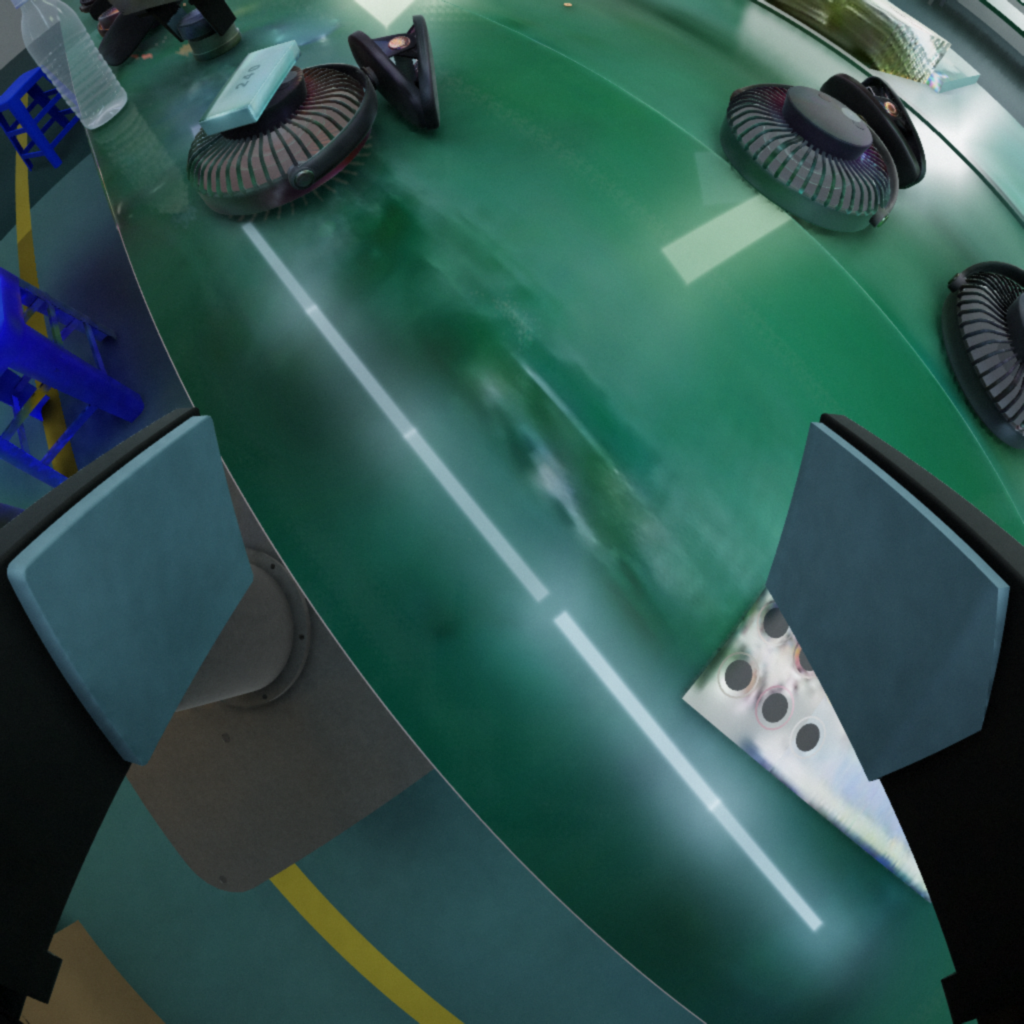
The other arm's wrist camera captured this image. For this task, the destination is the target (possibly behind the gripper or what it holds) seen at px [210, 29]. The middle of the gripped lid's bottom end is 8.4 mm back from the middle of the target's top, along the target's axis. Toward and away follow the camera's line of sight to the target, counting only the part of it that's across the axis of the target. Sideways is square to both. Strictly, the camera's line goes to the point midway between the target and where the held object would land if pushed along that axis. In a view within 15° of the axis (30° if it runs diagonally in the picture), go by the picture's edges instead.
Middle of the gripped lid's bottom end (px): (206, 25)
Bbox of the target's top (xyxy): [188, 17, 232, 42]
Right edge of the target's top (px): (232, 18)
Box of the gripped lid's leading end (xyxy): [182, 12, 230, 39]
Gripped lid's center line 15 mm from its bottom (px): (201, 16)
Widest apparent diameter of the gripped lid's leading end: 54 px
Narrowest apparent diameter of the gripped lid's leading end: 14 px
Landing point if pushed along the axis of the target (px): (208, 30)
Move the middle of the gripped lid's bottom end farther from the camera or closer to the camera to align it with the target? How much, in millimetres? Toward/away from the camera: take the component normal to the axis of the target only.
Can't tell exactly from this view: probably between 11 mm closer and 9 mm farther. A closer look or another angle would help.
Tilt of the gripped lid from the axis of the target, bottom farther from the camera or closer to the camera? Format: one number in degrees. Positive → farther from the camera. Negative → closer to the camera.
2
